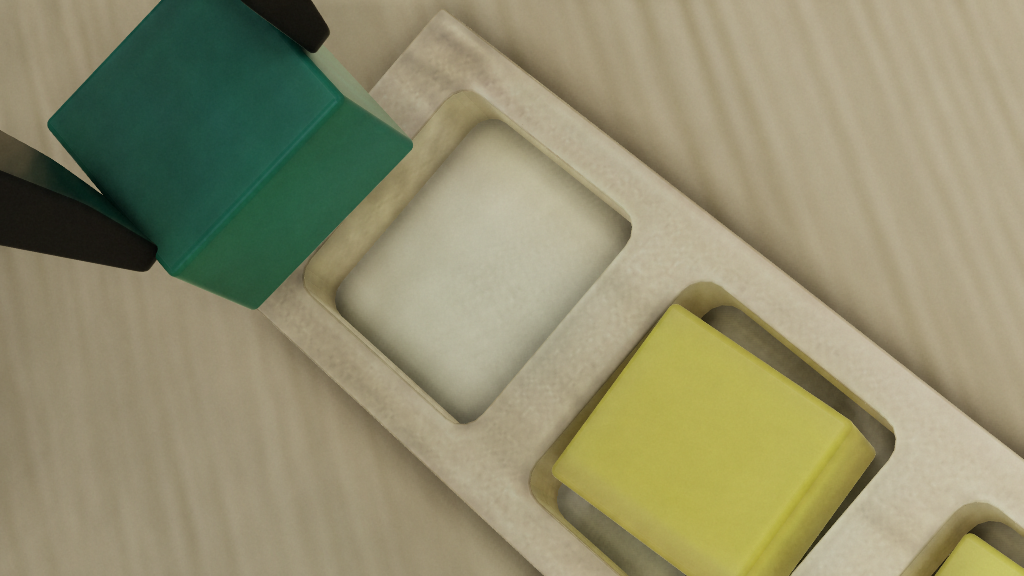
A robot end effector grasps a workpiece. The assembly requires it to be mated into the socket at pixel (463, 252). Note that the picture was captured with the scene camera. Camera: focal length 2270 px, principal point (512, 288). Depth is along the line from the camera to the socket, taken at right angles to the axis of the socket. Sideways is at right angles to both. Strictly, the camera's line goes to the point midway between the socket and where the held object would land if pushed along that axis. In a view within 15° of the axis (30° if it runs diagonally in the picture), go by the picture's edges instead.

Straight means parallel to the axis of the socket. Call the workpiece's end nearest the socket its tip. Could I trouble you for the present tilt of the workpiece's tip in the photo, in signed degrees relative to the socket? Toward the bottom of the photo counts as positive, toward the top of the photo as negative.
-5°

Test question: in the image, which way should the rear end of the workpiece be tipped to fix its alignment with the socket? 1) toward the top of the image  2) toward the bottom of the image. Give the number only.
1

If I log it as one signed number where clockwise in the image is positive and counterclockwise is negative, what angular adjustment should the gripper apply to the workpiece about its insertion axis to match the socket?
-7°

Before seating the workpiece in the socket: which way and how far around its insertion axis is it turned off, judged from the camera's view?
clockwise 7°

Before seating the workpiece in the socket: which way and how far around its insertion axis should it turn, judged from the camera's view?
counterclockwise 7°

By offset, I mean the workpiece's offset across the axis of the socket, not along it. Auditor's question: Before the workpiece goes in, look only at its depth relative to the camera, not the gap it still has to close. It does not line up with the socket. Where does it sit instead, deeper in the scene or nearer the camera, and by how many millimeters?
Deeper in the scene, 22.7 mm

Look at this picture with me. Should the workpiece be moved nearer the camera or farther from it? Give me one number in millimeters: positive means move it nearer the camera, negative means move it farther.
+22.7 mm
